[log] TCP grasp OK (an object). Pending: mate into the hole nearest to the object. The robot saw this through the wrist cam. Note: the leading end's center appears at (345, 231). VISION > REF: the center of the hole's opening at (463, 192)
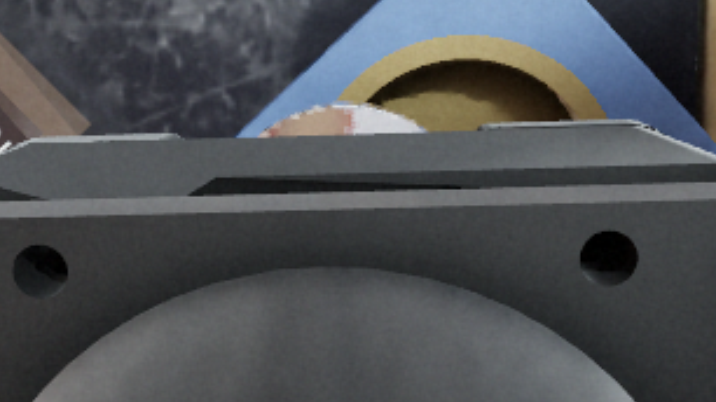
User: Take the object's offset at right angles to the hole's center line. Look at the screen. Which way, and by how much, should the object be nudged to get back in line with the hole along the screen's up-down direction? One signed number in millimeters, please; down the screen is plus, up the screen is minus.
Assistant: -4.8 mm
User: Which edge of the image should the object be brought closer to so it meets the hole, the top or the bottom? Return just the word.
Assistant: top
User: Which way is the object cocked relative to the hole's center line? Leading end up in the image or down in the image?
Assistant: down
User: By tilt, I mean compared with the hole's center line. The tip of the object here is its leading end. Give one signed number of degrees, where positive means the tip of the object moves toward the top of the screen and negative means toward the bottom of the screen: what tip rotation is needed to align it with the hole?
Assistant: 5
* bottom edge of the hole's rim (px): (459, 318)
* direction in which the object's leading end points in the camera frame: [0.06, -0.09, 0.99]
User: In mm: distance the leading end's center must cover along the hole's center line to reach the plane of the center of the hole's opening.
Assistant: Unclear when looking along the axis: probably 12 to 34 mm. A side view would help.
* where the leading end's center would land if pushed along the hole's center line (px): (348, 209)
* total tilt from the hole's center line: 5°
